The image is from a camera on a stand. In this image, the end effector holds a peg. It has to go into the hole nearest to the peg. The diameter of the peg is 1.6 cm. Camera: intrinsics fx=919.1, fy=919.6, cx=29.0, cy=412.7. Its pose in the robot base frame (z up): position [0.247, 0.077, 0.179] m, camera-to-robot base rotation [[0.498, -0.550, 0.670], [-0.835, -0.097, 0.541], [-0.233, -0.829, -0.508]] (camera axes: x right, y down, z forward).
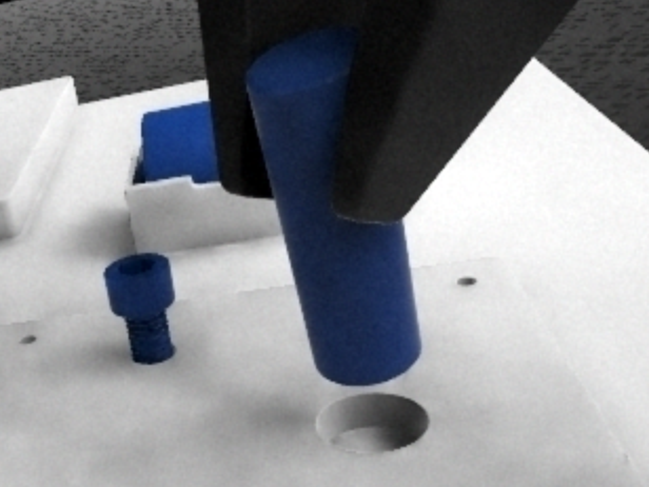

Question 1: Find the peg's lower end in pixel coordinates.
(367, 353)

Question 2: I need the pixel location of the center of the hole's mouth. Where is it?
(371, 421)

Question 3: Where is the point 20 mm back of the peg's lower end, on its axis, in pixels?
(346, 249)

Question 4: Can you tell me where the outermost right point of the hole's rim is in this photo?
(428, 418)

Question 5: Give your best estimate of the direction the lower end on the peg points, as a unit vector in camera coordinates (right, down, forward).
[0.37, 0.71, 0.60]

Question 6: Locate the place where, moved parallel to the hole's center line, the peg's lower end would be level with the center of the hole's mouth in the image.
(370, 422)

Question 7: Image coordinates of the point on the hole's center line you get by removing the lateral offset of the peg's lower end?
(367, 352)

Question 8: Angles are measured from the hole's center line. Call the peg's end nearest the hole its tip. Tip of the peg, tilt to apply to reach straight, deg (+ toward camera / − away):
10°

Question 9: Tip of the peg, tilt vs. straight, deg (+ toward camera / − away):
-10°

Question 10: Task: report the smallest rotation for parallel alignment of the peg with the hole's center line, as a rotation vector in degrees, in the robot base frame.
[3, 11, 0]

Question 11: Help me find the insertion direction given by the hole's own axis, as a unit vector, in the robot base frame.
[0.00, 0.00, -1.00]

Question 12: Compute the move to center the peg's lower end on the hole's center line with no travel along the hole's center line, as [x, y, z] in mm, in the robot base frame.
[0.5, 0.1, 0.0]

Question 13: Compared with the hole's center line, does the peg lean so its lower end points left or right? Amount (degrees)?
6° right

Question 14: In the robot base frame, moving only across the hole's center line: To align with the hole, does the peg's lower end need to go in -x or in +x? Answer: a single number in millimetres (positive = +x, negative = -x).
0.5

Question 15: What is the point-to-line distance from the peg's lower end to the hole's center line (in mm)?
0.5
